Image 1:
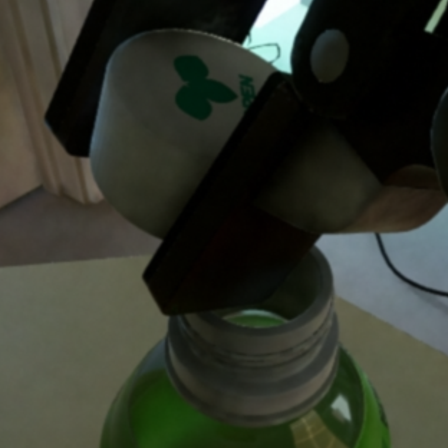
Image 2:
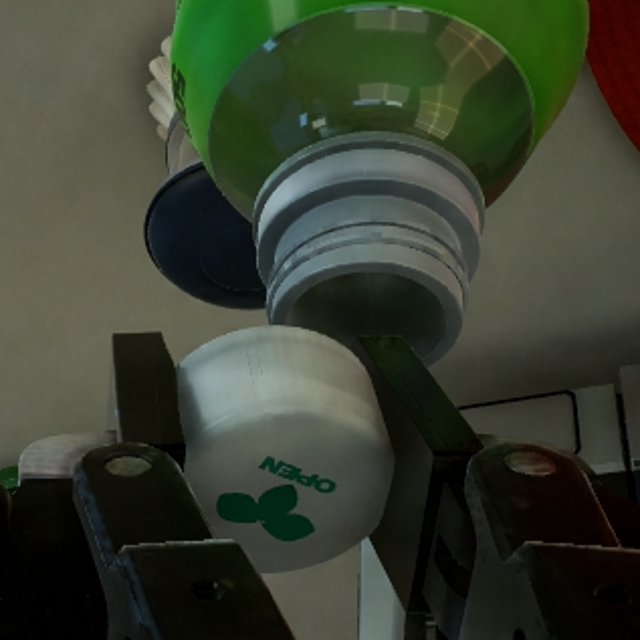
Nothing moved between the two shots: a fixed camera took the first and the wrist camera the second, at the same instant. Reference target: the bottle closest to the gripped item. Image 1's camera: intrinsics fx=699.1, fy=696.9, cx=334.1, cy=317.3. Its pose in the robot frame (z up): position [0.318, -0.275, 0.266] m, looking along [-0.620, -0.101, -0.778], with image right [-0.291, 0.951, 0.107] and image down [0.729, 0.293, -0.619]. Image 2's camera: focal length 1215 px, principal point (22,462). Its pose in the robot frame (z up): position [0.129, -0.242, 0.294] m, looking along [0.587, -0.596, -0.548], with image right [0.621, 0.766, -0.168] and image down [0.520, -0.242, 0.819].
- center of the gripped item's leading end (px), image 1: (188,181)
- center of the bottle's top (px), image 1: (257,275)
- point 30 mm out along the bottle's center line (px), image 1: (262,124)
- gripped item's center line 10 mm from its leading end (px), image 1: (205,131)
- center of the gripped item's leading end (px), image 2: (260,411)
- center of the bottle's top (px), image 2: (364,326)
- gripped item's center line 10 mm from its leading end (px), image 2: (271,460)
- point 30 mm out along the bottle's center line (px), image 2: (361,511)
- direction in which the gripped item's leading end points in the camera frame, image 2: [0.01, -0.67, 0.74]
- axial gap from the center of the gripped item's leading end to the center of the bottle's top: 12.7 mm
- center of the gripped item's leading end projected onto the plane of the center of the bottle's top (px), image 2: (266,339)
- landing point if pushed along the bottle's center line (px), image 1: (192,238)

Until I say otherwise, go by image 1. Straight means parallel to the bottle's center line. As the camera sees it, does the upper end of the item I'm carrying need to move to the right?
No

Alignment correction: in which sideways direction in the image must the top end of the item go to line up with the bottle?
Left

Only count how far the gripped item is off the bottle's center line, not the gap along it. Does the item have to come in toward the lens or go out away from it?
in

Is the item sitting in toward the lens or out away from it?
out

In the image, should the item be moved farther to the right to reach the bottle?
Yes
